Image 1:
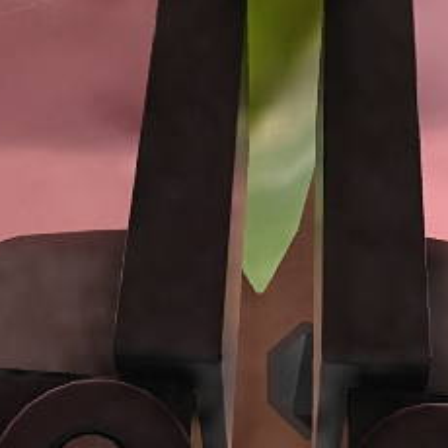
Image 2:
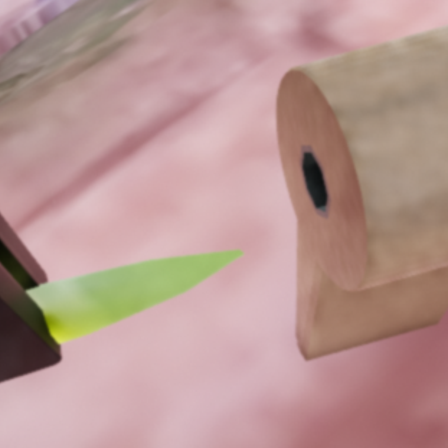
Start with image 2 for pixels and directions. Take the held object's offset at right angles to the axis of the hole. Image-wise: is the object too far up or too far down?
Too far down
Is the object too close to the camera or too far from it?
Too close
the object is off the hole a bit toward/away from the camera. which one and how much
toward, 1.9 mm
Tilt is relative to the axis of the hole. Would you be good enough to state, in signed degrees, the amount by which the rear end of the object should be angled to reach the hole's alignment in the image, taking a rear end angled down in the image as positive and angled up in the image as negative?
-2°
